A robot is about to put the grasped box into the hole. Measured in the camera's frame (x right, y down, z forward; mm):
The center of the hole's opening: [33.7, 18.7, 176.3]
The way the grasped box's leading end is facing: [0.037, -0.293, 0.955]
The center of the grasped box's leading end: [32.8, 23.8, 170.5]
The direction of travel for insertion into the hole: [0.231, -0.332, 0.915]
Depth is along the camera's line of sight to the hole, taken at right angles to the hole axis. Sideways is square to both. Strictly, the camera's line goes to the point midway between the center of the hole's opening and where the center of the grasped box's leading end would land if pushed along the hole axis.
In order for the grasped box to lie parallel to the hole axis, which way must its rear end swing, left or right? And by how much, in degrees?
Left, 11°

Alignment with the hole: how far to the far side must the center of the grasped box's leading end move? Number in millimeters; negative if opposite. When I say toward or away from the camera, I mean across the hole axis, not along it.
-2.8

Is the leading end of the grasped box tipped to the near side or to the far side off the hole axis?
Far side

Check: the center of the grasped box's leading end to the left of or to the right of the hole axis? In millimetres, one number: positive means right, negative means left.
1.0
